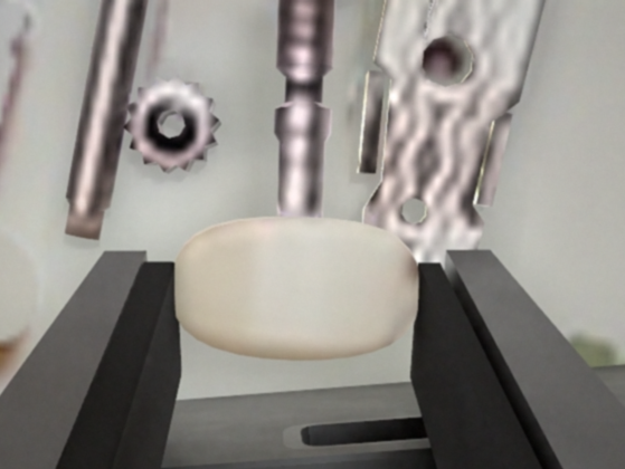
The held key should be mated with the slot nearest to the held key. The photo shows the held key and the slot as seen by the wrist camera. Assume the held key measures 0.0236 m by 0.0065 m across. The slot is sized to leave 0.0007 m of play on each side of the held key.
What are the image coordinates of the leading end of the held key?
(292, 357)
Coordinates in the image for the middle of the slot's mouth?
(434, 426)
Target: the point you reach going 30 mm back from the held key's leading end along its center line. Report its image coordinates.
(301, 38)
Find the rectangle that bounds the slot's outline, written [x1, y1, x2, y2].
[299, 406, 585, 447]
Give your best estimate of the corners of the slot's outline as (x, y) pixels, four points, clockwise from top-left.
(299, 426), (555, 406), (585, 426), (302, 447)
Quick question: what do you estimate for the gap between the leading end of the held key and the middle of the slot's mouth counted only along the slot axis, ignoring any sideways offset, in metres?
0.0071 m
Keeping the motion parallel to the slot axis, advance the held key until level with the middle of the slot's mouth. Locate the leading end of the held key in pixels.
(298, 429)
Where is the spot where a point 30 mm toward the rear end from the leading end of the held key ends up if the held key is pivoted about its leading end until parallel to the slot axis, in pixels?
(266, 40)
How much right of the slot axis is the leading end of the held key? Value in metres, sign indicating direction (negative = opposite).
-0.0128
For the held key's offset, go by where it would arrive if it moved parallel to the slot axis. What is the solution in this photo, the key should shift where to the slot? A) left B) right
B
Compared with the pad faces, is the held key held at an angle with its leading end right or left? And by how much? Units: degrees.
left, 1.4°
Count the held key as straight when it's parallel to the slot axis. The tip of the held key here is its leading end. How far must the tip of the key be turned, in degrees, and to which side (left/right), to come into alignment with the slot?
6.2 degrees, right
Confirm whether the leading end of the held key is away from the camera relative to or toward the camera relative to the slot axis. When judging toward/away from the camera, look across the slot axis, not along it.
away
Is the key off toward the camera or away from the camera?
away from the camera
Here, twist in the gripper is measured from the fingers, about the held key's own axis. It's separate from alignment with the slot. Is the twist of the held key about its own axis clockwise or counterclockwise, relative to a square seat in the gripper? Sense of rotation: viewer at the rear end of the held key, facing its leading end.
counterclockwise
